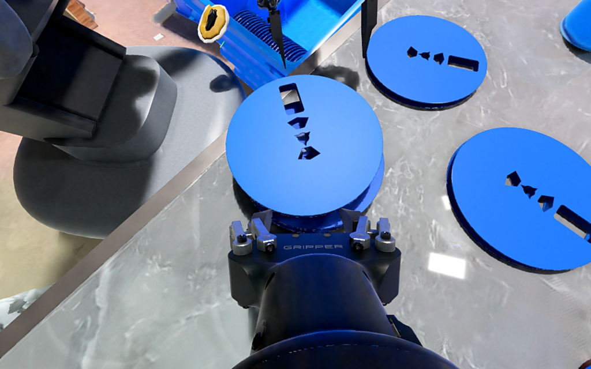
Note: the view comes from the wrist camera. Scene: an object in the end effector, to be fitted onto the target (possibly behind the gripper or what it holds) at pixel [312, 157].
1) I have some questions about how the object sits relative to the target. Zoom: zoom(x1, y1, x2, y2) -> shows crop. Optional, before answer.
zoom(140, 10, 400, 270)
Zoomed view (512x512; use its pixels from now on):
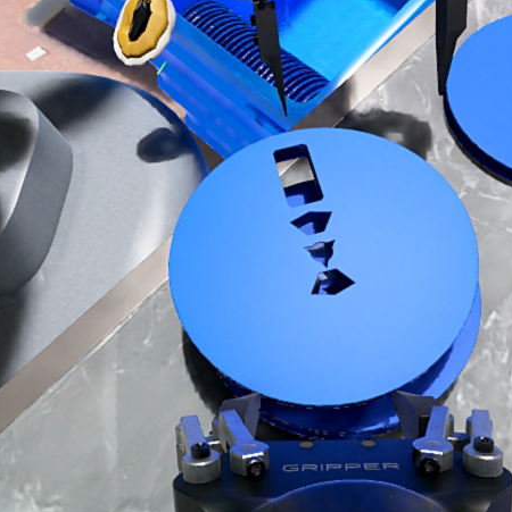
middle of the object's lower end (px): (321, 261)
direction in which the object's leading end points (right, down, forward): [0.04, 0.29, 0.95]
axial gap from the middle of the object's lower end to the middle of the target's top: 19.8 mm
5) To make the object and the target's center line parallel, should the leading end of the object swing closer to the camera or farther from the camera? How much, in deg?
closer, 1°
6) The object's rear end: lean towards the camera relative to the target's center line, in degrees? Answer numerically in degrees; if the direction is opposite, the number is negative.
1
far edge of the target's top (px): (342, 176)
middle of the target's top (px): (338, 291)
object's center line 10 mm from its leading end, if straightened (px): (321, 252)
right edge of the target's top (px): (481, 295)
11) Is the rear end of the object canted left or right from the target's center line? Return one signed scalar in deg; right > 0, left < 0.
0
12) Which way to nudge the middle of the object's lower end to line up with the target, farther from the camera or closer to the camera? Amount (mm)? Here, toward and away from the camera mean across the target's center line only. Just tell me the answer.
closer, 10.1 mm
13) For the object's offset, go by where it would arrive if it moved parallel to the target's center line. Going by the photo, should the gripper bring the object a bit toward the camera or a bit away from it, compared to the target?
A bit toward the camera, 10.1 mm.
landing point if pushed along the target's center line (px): (321, 276)
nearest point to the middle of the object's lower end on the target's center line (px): (340, 276)
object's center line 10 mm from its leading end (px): (321, 253)
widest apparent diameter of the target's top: 282 px
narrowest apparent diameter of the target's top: 255 px
